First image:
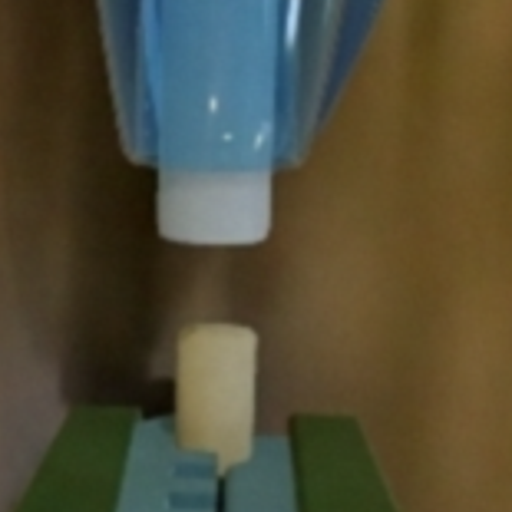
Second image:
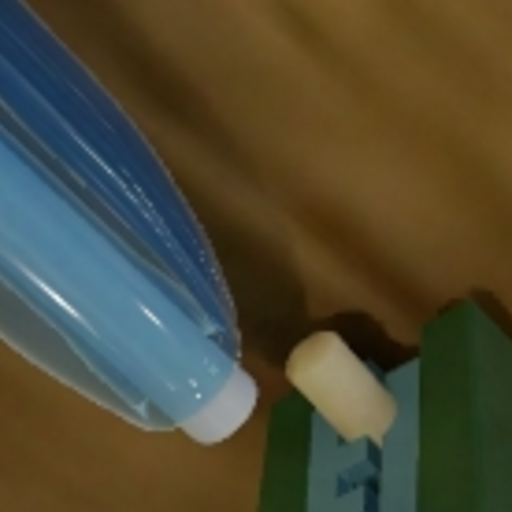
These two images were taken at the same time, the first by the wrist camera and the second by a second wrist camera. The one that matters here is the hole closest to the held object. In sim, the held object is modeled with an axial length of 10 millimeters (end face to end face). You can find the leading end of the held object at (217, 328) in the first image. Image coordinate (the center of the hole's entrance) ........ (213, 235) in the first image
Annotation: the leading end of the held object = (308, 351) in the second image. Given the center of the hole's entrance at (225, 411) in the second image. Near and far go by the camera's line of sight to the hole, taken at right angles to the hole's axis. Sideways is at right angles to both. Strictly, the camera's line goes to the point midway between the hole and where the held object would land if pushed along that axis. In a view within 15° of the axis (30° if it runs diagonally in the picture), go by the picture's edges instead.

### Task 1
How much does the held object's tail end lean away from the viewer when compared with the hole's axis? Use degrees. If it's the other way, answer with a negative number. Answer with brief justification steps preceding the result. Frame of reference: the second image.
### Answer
Leading end at (308, 351)
10 mm back along its center line: (415, 468)
If it were straight, that would be at (418, 456)
The difference has a component of 7.1 px toward the viewer
At about 9.76 px/mm, that's 7.1 / 9.76 = 0.7 mm
Its tail end leans asin(0.7 / 10) = 4° that way, so its leading end points away from the viewer
Answer: -4
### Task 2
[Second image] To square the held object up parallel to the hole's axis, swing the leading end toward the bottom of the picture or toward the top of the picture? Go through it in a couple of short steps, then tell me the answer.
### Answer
Leading end at (308, 351)
10 mm back along its center line: (415, 468)
If it were straight, that would be at (418, 456)
The difference has a component of 11.0 px toward the bottom of the picture
At about 17.66 px/mm, that's 11.0 / 17.66 = 0.6 mm
Its tail end leans asin(0.6 / 10) = 3° that way, so its leading end points toward the top of the picture
Answer: Down
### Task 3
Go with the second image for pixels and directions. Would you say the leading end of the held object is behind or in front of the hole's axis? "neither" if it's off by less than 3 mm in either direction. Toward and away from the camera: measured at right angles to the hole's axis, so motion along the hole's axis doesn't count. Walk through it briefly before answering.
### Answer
The second image: leading end at (308, 351), hole at (225, 411)
The first image: leading end at (217, 328), hole at (213, 235)
Let g be the gap along the axis, d the offset away from the second image's camera, and s the offset downward in the second image
s ≈ -5.3 mm
In the second image it looks 1.1 mm out along the axis: 0.87 g - 0.5 d - 0.01 s = 1.1
In the first image it looks 0.3 mm across the axis (right is positive): -0.53 d - 0.85 s = 0.3
Solving: g = 5.8 mm, d = 7.9 mm
Answer: Behind
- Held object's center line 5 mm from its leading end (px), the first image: (213, 436)
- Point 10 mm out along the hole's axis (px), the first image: (207, 481)
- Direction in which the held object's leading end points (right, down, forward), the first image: [0.03, -0.97, -0.26]
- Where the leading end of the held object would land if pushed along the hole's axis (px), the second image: (241, 288)
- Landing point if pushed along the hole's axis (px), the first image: (220, 200)
